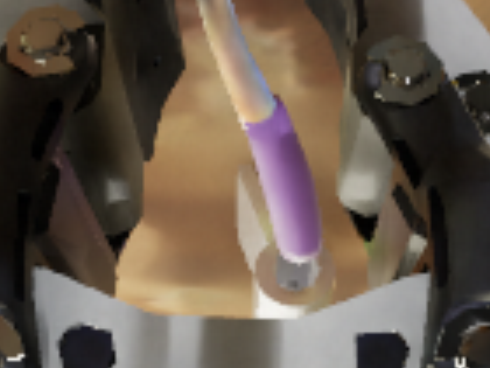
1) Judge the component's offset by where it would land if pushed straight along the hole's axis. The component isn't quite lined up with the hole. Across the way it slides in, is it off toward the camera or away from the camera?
toward
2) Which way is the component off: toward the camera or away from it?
Toward the camera, 3 mm.
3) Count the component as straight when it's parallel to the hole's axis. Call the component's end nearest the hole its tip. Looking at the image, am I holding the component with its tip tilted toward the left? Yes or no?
No
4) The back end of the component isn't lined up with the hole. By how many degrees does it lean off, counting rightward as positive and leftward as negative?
-8°
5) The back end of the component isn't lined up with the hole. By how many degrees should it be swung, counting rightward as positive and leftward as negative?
+8°
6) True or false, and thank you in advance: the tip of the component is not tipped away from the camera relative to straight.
False
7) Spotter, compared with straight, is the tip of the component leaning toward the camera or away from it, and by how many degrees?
Away from the camera, 3°
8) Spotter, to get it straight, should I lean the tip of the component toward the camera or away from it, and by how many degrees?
Toward the camera, 3°
